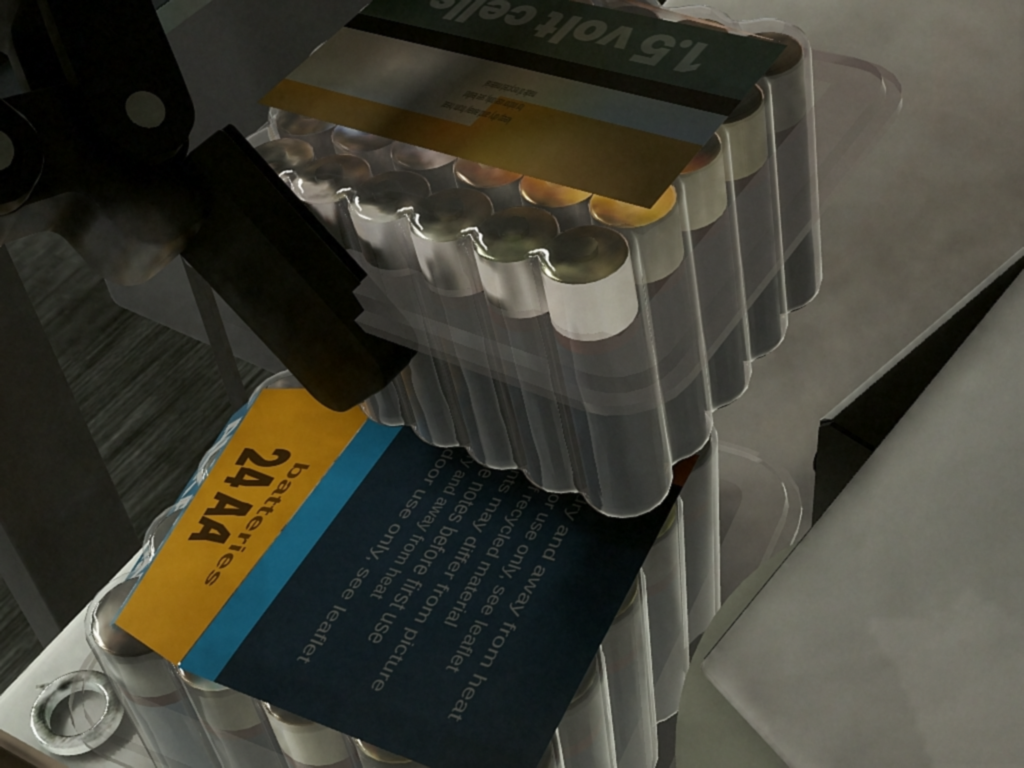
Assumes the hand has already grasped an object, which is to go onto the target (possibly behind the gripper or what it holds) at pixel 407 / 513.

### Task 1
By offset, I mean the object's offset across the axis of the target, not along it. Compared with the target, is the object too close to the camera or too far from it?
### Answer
Too far
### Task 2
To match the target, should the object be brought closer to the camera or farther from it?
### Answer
Closer
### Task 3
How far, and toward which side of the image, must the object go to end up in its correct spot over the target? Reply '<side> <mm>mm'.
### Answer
left 25.3mm
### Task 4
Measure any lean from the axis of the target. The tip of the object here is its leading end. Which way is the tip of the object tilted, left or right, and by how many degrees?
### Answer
Right, 4 degrees
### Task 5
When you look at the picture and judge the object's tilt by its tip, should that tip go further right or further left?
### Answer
The tip should go further left.
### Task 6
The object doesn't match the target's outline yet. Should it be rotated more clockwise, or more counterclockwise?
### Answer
It should be rotated more counterclockwise.
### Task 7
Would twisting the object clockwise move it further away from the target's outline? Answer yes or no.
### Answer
Yes
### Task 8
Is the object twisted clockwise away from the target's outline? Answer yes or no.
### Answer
Yes
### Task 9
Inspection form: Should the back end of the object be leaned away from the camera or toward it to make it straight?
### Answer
The back end should be leaned 3° toward the camera.
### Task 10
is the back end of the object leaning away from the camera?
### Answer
yes
